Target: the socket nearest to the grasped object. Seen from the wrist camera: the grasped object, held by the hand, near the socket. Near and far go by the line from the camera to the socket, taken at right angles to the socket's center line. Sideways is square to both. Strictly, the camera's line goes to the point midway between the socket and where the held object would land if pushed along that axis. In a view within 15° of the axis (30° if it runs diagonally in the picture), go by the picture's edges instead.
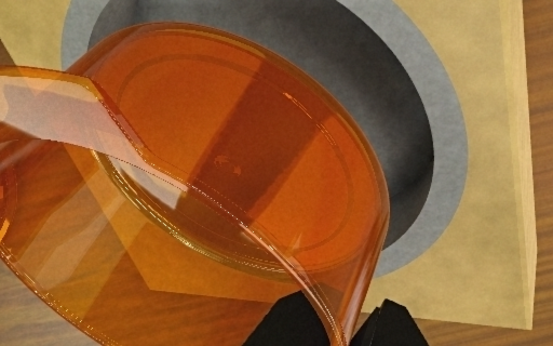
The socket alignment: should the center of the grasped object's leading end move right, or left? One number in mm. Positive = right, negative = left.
0

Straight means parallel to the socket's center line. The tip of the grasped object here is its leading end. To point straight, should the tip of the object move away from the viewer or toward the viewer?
away

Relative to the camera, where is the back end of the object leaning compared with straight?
Away from the camera

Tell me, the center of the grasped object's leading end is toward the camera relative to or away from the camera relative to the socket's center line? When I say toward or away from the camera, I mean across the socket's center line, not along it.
Away

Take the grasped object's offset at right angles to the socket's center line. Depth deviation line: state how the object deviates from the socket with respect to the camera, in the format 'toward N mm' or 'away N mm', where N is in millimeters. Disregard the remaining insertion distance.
away 6 mm

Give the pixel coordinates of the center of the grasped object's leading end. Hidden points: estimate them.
(229, 165)

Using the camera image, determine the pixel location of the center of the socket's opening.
(246, 141)

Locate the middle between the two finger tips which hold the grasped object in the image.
(349, 319)

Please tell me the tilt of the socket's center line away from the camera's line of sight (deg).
45°

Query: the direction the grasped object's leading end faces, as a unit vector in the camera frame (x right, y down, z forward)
[0.39, -0.68, 0.62]

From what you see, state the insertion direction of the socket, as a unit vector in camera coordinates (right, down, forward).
[0.35, -0.63, 0.70]

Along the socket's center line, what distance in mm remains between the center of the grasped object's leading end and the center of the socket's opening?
4 mm

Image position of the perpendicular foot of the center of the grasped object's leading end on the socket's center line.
(239, 151)

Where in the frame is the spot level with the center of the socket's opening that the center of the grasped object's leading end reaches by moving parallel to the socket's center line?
(236, 154)

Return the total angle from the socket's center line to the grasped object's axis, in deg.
6°
